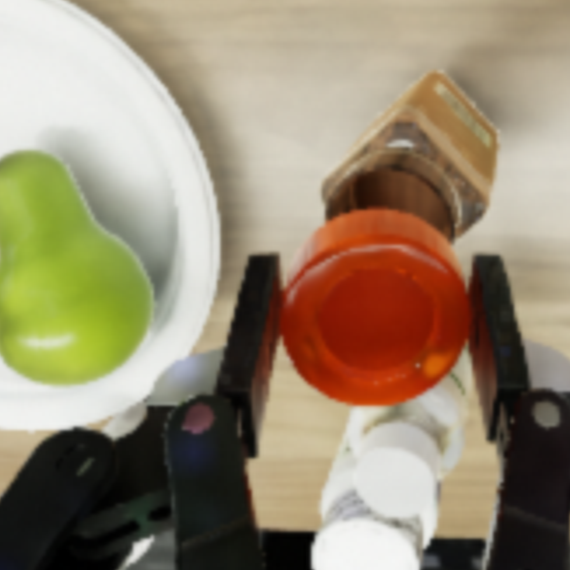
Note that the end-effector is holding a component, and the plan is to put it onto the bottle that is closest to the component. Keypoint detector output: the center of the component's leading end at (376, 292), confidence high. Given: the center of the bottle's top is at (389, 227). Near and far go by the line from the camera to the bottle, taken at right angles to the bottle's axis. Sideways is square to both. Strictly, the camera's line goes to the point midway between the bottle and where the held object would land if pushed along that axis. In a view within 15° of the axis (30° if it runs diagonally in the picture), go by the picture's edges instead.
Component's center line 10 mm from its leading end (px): (376, 312)
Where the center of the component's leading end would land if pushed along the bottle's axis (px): (393, 250)
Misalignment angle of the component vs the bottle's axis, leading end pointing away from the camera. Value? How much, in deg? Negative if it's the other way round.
6.5
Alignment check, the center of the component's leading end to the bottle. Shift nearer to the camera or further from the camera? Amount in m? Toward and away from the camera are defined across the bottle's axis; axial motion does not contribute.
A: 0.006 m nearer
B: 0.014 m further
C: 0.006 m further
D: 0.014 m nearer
A
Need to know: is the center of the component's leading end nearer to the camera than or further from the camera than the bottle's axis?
Further
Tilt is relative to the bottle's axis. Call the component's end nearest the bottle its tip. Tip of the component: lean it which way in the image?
Right
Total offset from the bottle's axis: 0.007 m
